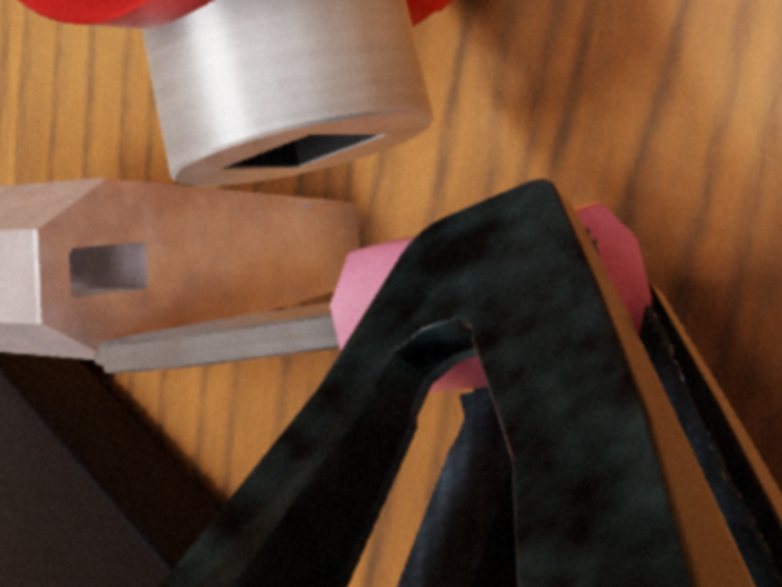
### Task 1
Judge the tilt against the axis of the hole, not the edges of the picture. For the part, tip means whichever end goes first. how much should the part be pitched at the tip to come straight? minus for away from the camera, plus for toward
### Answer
-6°

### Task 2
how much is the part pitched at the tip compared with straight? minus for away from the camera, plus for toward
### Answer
+6°

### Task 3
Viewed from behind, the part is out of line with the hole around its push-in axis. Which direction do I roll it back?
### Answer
Clockwise

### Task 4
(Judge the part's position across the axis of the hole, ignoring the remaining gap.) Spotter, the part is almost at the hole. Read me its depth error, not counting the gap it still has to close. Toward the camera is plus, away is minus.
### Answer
+1 mm

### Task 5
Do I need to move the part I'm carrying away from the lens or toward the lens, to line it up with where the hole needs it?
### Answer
I need to move it away from the lens.

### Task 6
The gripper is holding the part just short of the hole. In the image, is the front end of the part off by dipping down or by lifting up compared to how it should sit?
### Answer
down

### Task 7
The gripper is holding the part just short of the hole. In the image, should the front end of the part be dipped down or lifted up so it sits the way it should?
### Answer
up

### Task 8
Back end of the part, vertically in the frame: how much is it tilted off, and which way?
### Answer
7°, up

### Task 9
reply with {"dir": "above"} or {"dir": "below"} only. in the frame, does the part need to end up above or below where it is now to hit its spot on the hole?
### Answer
{"dir": "above"}

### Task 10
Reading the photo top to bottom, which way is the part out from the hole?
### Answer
Toward the bottom
